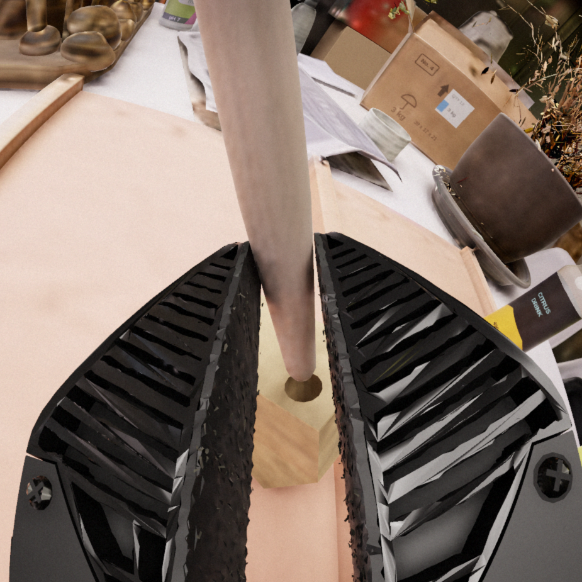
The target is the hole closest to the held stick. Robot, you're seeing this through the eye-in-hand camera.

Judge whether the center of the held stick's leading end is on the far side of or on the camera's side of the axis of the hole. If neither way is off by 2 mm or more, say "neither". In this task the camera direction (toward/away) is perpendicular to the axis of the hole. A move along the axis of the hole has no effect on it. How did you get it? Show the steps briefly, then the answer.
Leading end at (301, 372), hole at (303, 386)
Gap along the axis ≈ 6.8 mm
Pushed straight in, it lands at (302, 386)
Its miss has a component of 0.5 px away from the camera
Scale that way ≈ 2.52 px/mm
Offset = 0.5 / 2.52 = 0.2 mm
Final answer: neither
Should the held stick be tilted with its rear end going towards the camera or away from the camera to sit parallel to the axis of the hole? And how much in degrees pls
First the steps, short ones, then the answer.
If it were straight, the held stick would be seen about 39° from end-on
It's seen about 30° from end-on
Its rear end leans 39 - 30 = 9° towards the camera, so its leading end points away from the camera
Final answer: away, 9°
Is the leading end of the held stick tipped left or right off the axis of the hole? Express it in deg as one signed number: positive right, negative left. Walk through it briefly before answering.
Leading end at (301, 372)
50 mm back along its center line: (281, 237)
If it were straight, that would be at (292, 216)
The difference has a component of 11.6 px left
At about 5.08 px/mm, that's 11.6 / 5.08 = 2.3 mm
Its rear end leans asin(2.3 / 50) = 3° that way, so its leading end points right
Final answer: 3
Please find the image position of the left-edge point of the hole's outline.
(284, 387)
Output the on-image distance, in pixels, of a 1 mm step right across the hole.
3.2
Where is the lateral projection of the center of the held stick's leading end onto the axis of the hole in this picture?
(302, 373)
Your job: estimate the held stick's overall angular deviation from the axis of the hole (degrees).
9°
